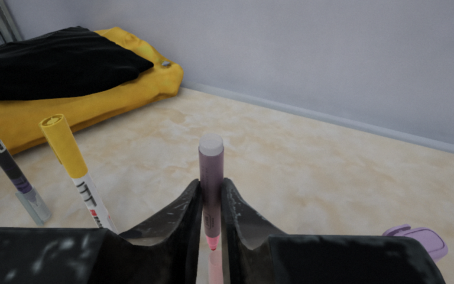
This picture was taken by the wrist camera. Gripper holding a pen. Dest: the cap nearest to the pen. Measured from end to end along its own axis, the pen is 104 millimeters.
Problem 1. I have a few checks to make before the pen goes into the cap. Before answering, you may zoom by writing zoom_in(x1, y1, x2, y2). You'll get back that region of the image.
zoom_in(160, 184, 260, 284)
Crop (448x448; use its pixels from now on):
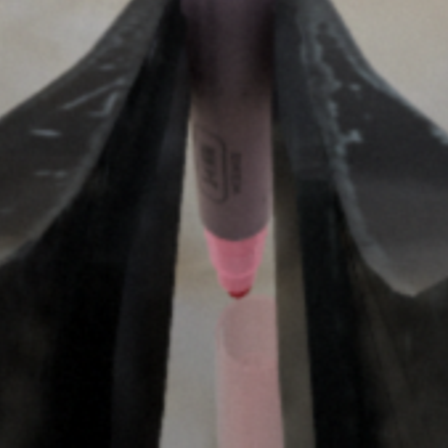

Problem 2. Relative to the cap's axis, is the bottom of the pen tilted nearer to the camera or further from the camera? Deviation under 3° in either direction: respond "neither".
neither

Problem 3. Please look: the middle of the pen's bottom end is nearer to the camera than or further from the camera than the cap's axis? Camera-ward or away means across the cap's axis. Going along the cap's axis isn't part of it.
further

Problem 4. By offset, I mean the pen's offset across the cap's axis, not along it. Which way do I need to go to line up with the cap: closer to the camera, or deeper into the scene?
Closer to the camera.

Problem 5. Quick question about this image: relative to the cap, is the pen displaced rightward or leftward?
It's displaced leftward.

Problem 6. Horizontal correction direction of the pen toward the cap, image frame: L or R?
R

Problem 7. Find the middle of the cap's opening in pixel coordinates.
(255, 331)

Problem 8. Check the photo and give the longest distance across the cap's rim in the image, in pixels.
69 px

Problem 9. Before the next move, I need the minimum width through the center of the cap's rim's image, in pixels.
67 px

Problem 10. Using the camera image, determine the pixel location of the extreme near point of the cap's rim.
(255, 366)

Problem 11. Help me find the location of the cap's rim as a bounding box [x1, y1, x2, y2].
[220, 298, 289, 366]

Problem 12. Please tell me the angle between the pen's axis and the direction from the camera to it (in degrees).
26°

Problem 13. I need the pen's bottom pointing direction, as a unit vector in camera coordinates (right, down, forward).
[-0.03, 0.75, 0.66]

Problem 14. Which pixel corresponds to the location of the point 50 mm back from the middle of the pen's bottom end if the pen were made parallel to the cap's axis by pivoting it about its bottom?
(234, 109)

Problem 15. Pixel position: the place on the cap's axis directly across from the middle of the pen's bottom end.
(255, 326)
